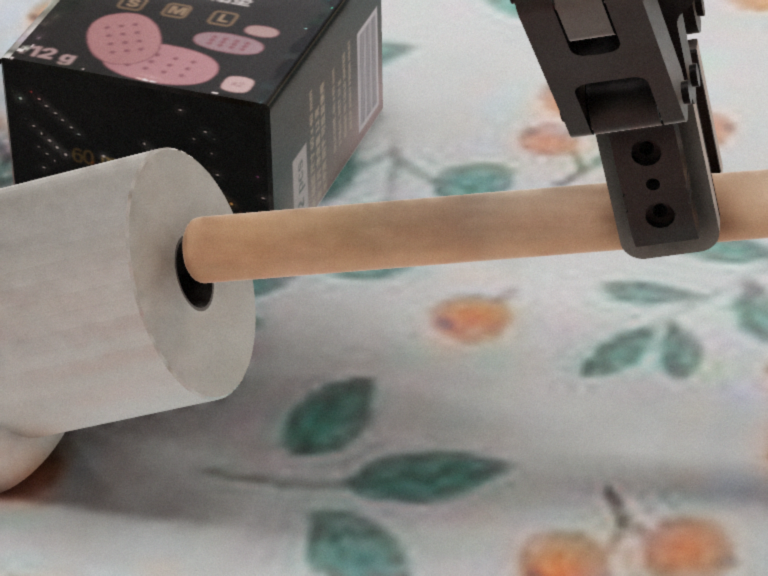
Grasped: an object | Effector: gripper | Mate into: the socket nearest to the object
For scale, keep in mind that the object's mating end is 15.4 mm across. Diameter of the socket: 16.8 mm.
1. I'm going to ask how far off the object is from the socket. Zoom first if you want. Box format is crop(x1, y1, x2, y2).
crop(30, 0, 410, 380)
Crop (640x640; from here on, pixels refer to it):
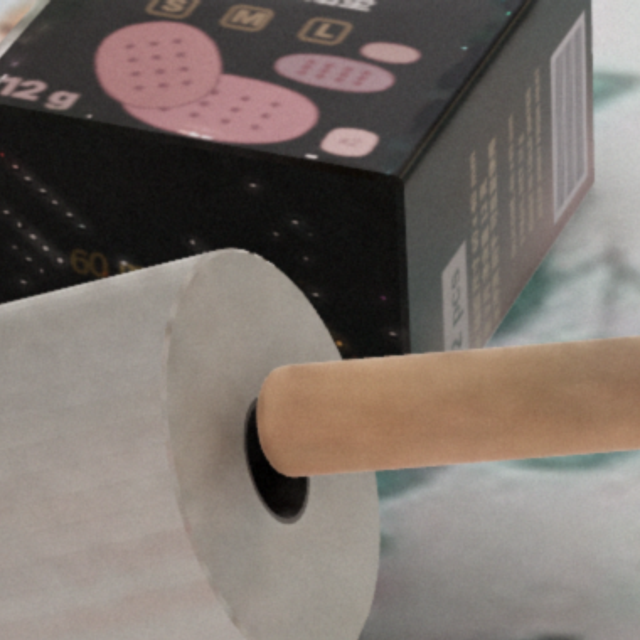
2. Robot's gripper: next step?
Swing the object's tail end 8 deg toward the top of the picture and 12 deg to the near side, pivoting on its leading end. Move the object 5 mm toward the bottom of the picture and 9 mm to the far side. Then push it straight in.
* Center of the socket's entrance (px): (277, 459)
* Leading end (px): (260, 423)
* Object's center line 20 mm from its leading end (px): (401, 411)
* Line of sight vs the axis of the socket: 63 deg
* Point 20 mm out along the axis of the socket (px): (403, 430)
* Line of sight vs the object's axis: 75 deg
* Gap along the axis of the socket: 3 mm
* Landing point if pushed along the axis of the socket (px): (238, 428)
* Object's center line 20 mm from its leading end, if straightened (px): (387, 393)
